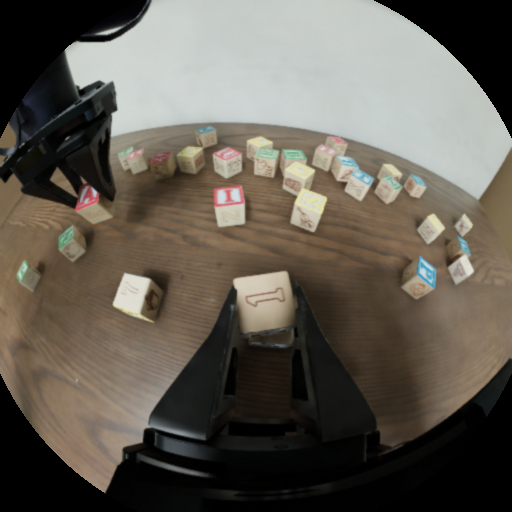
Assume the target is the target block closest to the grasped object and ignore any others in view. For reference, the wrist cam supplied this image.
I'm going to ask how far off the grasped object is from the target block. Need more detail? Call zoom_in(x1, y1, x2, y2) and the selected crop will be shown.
zoom_in(200, 250, 320, 370)
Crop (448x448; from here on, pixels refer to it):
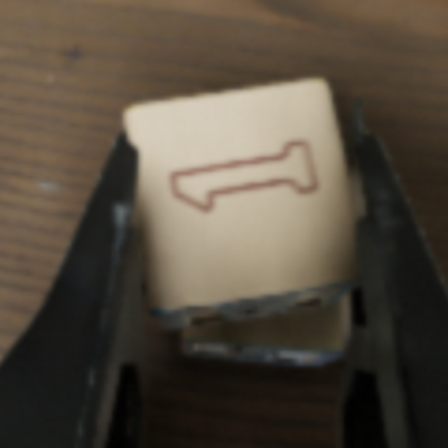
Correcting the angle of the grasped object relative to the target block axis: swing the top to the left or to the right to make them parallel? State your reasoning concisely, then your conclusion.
Bottom at (239, 234)
20 mm back along its center line: (242, 207)
If it were straight, that would be at (248, 201)
The difference has a component of 6.4 px to the left
At about 6.7 px/mm, that's 6.4 / 6.7 = 1.0 mm
Its top leans asin(1.0 / 20) = 3° that way, so its bottom points to the right
Final answer: right
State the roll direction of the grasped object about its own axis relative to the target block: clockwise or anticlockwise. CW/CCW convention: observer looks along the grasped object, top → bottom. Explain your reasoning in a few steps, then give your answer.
Across its bottom, its midline runs from (154, 246) to (321, 220)
Matched to the target block, that would run from (154, 225) to (323, 241)
So it's rolled about 15° anticlockwise
Final answer: anticlockwise
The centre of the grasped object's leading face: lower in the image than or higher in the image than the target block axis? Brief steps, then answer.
Bottom at (239, 234), target block at (272, 267)
Gap along the axis ≈ 6.4 mm
Pushed straight on, it lands at (236, 243)
Its miss has a component of 24.5 px toward the top of the picture
Scale that way ≈ 5.26 px/mm
Offset = 24.5 / 5.26 = 4.7 mm
Final answer: higher
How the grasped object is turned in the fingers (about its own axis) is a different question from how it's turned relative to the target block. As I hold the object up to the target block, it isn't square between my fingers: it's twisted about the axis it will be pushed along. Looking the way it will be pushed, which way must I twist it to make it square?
Clockwise
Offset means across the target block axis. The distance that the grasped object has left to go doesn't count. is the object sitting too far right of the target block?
no
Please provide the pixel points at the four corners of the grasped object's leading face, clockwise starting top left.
(144, 166), (305, 142), (338, 303), (166, 330)
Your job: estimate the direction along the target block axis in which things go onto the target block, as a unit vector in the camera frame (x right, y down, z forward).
[-0.03, 0.52, 0.85]
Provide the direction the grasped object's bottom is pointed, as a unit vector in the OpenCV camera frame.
[0.02, 0.48, 0.88]
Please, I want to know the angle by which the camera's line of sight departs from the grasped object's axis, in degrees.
12°
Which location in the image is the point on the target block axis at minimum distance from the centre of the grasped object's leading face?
(276, 259)
